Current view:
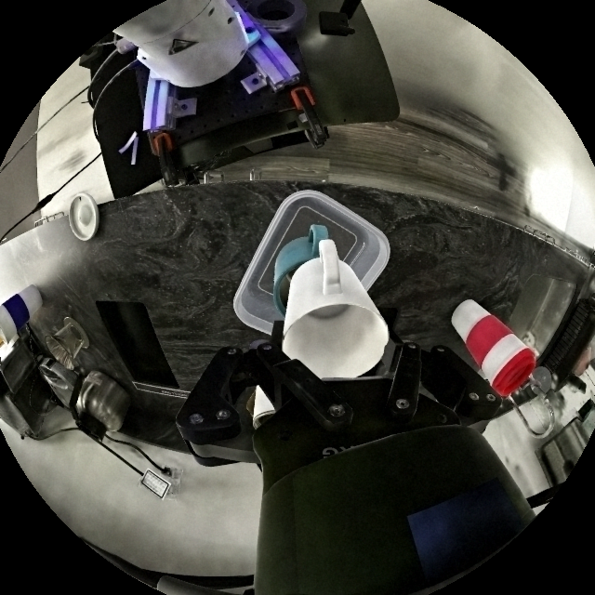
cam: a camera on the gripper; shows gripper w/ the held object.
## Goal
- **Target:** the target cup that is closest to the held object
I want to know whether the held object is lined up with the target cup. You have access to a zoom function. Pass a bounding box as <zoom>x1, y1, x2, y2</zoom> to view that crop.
<zoom>230, 210, 420, 400</zoom>
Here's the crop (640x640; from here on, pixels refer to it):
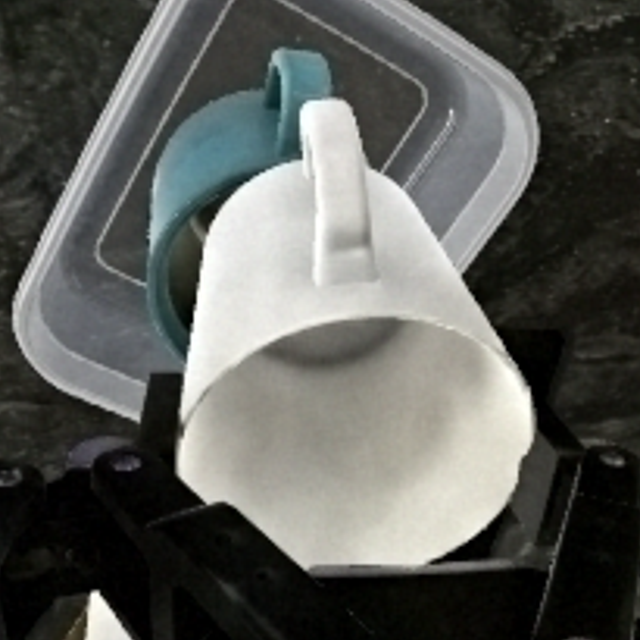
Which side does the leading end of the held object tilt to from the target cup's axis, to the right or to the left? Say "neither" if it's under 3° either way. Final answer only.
neither
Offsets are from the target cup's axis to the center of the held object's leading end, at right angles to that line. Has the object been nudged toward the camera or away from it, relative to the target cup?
Toward it
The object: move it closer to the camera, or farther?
Farther
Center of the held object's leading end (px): (317, 265)
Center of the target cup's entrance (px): (280, 291)
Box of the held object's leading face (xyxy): [203, 158, 428, 358]
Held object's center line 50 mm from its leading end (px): (339, 370)
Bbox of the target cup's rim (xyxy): [157, 177, 399, 389]
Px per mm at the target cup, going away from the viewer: 2.8
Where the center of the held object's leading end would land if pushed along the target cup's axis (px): (312, 248)
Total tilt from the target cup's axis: 2°
